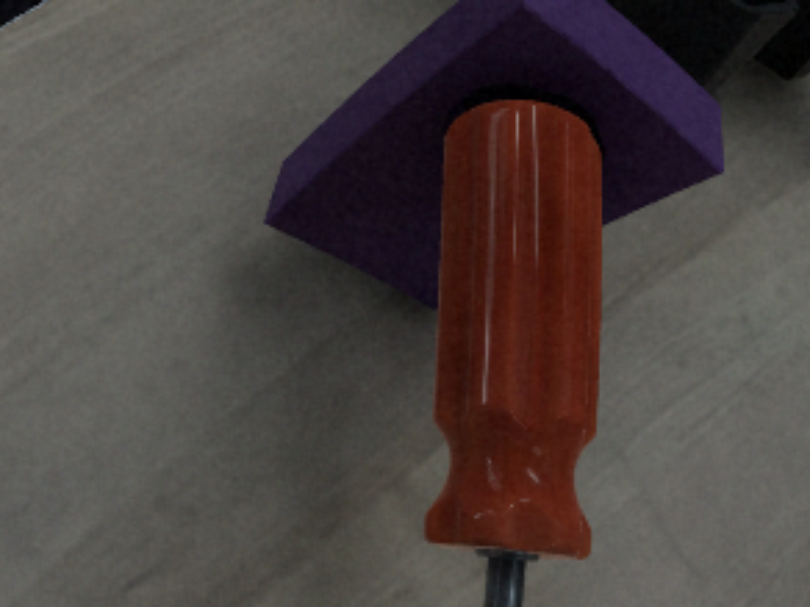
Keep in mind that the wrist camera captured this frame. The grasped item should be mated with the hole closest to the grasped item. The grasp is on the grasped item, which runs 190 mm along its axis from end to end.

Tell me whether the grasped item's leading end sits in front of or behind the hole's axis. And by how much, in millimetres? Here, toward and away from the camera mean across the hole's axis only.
7.8 mm in front

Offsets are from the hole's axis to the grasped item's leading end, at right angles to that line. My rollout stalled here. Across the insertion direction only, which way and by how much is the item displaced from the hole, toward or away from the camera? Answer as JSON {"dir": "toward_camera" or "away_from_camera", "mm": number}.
{"dir": "toward_camera", "mm": 7.8}

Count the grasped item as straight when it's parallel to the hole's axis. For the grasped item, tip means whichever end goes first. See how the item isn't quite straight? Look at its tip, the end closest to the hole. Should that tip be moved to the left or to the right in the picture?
Right

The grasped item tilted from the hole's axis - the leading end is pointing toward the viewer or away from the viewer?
Toward

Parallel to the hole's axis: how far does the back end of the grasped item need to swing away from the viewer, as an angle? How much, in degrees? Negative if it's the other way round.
-16

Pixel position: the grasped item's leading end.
[522, 127]

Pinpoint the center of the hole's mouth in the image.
[523, 141]

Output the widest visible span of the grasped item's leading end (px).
137

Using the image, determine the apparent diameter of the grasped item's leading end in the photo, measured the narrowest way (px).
63

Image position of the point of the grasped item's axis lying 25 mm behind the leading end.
[521, 237]

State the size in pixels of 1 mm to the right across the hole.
5.1

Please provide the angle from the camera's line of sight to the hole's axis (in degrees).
44

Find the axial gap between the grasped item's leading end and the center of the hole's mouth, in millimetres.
4.2

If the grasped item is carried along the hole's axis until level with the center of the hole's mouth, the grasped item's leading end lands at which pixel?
[524, 114]

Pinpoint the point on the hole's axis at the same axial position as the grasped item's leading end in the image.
[522, 154]
